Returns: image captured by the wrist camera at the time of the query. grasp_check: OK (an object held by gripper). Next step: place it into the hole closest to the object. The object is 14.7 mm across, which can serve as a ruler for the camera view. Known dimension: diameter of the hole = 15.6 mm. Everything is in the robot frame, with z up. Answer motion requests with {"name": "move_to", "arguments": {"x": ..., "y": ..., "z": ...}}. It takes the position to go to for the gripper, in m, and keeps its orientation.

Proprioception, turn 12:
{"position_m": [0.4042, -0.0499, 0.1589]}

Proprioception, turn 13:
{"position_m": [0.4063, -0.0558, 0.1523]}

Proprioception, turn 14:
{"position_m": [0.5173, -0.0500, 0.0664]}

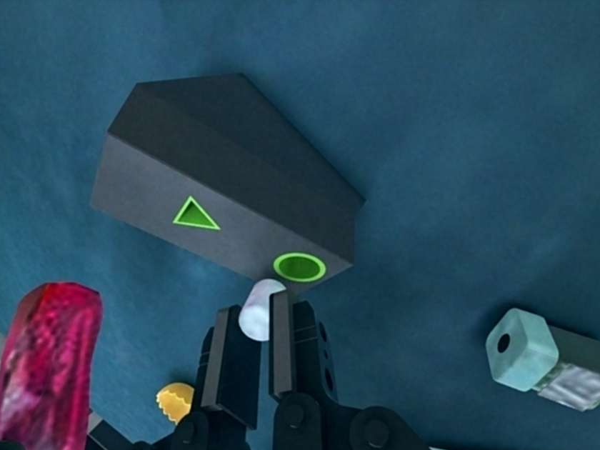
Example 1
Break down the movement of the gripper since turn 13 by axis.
[0.1110, 0.0058, -0.0859]

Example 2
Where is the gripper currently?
[0.5173, -0.0500, 0.0664]
